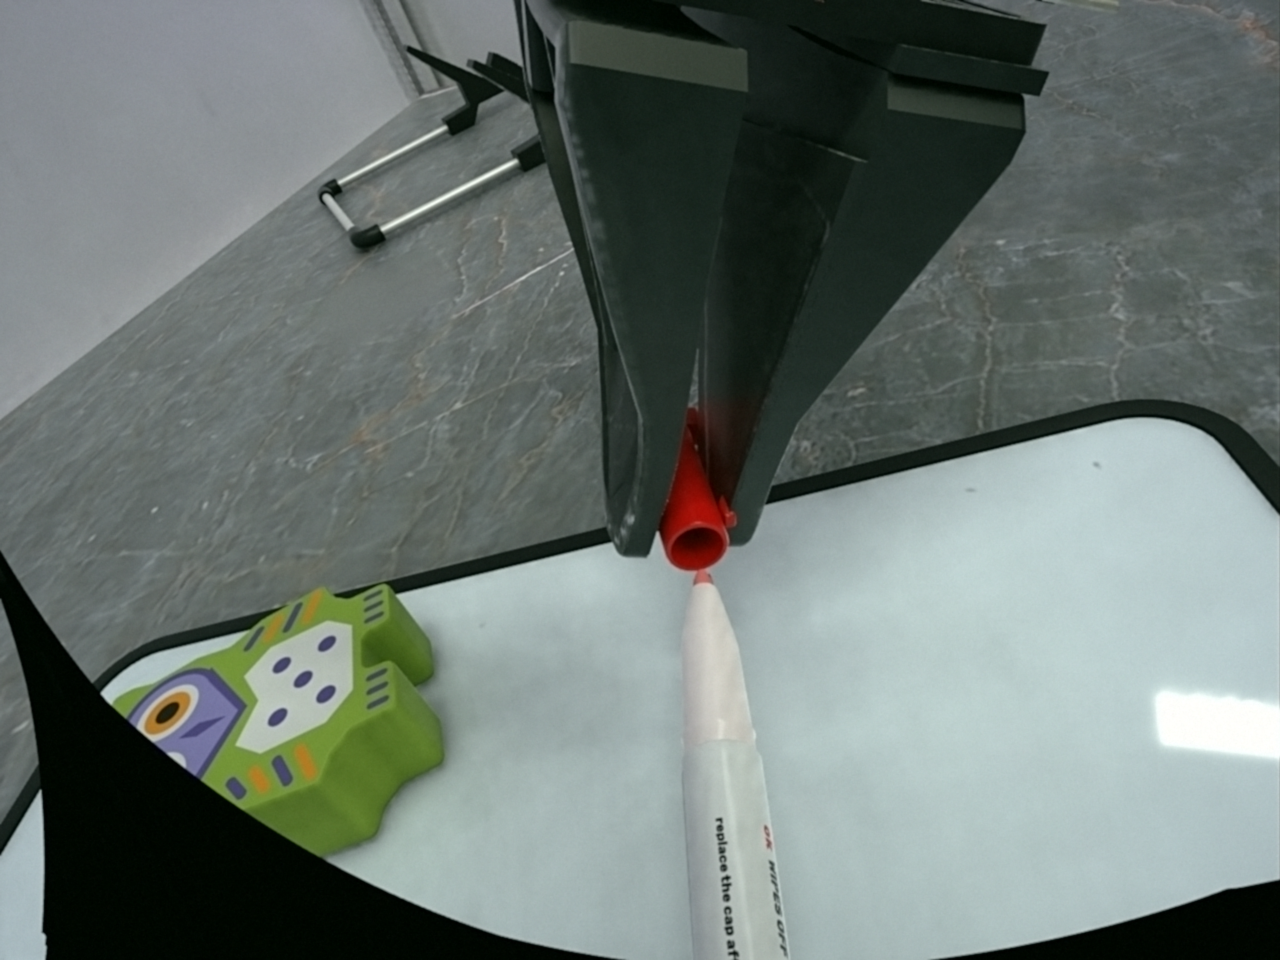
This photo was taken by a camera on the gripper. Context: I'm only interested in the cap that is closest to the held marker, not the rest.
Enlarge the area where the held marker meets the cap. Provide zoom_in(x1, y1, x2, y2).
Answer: zoom_in(560, 430, 840, 710)
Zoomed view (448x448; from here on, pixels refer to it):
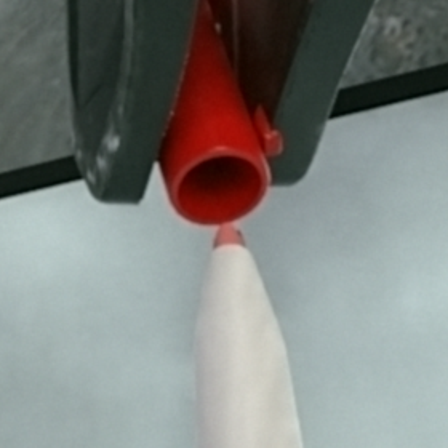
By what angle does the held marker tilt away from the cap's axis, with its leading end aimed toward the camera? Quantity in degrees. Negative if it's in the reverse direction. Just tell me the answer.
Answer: 1
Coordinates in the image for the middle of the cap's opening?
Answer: x=219, y=188
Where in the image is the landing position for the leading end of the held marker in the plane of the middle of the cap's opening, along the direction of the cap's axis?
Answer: x=210, y=176
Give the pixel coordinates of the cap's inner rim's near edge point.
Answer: x=209, y=157
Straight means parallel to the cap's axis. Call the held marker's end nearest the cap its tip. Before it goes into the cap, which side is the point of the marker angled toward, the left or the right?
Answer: It's angled toward the right.
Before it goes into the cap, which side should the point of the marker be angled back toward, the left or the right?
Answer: It should be angled back toward the left.
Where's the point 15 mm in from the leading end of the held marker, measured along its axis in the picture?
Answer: x=239, y=350
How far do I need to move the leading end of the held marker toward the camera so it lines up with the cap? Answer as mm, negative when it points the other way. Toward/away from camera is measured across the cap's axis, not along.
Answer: -2.0
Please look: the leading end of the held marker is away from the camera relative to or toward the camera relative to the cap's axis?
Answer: Toward
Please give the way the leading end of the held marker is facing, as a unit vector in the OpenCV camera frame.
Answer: [-0.02, -0.64, 0.77]
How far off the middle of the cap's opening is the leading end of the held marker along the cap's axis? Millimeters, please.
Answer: 7.4 mm
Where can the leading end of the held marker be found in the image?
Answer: x=227, y=226
